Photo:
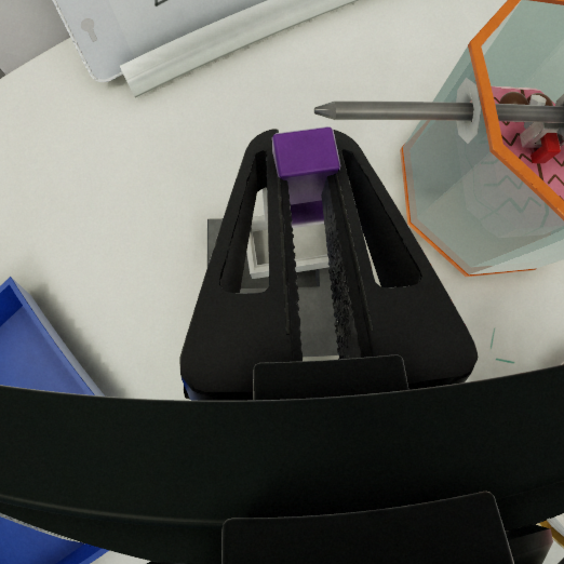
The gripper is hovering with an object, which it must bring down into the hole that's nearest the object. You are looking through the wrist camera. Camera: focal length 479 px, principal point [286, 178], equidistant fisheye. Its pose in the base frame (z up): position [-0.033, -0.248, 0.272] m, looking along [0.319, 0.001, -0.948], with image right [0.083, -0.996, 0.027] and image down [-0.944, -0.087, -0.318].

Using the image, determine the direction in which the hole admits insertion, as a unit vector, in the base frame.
[0.00, 0.00, -1.00]

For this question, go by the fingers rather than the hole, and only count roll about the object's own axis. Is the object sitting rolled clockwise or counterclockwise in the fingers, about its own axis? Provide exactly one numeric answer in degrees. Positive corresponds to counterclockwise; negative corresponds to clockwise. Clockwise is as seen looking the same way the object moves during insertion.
6.8

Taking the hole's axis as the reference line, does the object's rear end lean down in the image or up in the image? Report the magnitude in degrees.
up, 1.0 degrees

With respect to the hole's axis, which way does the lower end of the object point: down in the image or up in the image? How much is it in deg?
down, 1.0 degrees

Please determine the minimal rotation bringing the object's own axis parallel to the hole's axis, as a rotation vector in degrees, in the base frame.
[1, -1, 0]

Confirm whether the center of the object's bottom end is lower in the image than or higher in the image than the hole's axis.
higher

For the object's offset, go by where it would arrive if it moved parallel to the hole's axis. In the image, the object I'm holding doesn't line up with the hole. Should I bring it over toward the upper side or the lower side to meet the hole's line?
lower

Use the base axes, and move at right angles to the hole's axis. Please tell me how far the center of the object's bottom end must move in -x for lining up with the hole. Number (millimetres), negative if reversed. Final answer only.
5.1

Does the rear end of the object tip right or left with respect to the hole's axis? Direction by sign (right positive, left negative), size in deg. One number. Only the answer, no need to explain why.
-0.4

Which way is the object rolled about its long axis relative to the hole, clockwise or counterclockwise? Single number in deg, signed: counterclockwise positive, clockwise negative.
7.4

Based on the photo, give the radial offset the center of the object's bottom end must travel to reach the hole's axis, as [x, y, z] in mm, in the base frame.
[-5.1, 7.6, 0.0]
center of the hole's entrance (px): [273, 259]
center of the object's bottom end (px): [291, 246]
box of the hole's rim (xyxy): [227, 229, 319, 288]
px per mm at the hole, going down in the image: 2.2
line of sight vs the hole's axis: 8.9 degrees

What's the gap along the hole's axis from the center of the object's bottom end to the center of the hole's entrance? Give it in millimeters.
Unclear when looking along the axis: roughly 0 to 15 mm. A look from the side would settle it.
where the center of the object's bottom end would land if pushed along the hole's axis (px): [291, 249]
